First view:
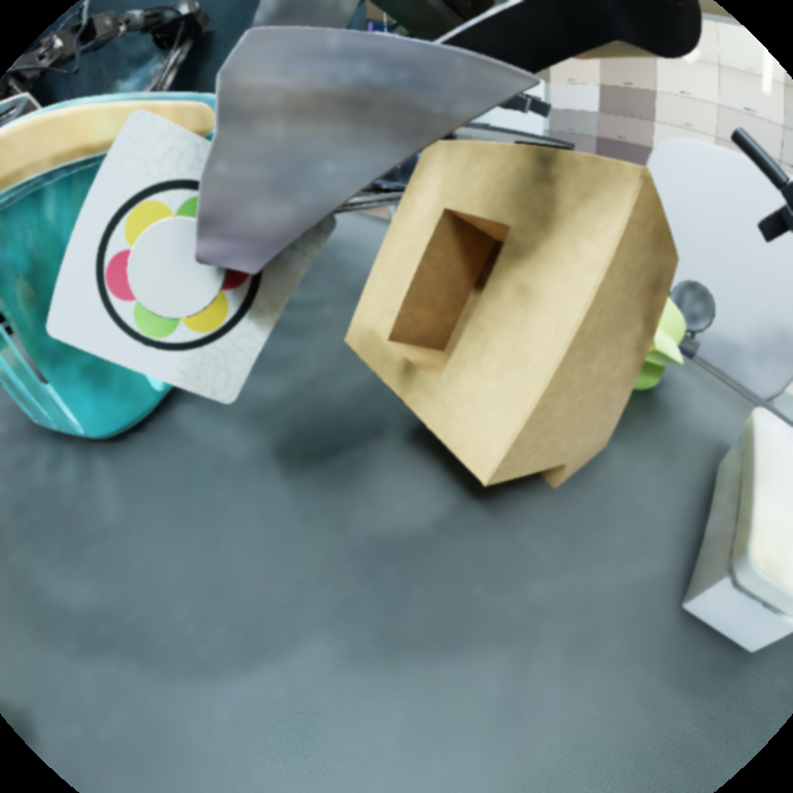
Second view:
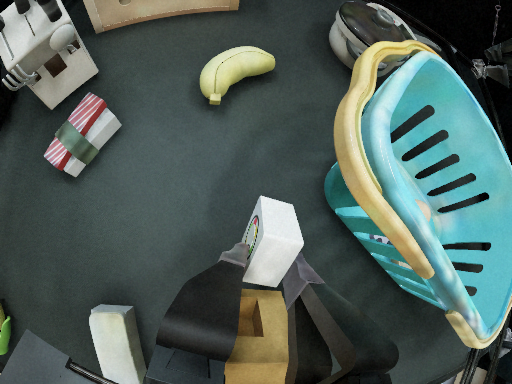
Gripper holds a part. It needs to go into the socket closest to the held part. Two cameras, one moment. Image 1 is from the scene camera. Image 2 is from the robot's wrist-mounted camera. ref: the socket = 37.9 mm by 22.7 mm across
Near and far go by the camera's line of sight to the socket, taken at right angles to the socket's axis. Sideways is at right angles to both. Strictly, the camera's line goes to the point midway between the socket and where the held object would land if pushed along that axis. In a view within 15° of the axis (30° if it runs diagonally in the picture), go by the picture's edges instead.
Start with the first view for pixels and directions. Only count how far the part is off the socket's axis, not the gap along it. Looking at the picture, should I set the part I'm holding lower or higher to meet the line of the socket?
higher
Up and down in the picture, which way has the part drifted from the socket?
Down
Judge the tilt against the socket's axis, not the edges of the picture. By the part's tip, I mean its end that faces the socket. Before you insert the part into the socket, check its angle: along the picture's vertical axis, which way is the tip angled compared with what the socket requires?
Down
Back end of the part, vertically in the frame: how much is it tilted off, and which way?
15.0°, up
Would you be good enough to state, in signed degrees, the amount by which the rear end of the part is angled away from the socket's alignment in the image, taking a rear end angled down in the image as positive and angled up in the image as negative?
-15.0°
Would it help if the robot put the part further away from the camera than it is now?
No
